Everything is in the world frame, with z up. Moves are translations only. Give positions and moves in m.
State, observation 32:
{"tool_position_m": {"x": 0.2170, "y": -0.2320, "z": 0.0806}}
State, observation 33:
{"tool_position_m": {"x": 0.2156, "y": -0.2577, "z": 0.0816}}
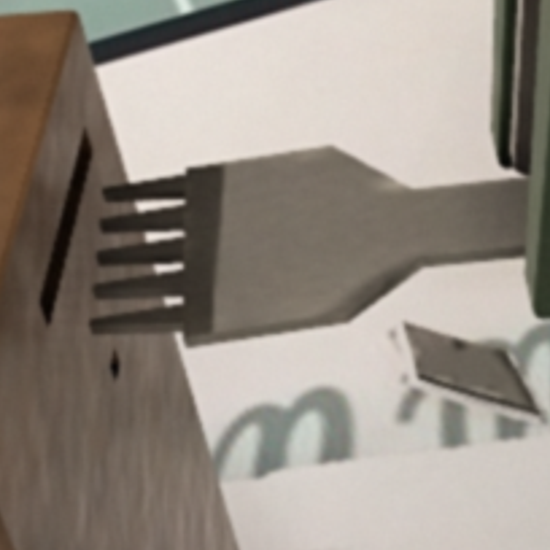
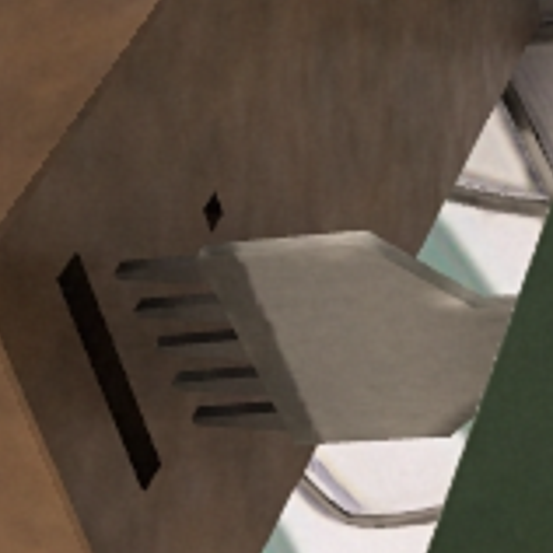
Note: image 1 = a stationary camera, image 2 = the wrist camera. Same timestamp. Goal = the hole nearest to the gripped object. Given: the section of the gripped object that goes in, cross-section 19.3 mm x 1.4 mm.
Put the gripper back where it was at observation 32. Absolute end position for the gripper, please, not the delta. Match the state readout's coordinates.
{"x": 0.2170, "y": -0.2320, "z": 0.0806}

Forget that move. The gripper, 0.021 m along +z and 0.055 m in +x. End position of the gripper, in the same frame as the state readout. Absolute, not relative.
{"x": 0.2706, "y": -0.2577, "z": 0.1026}
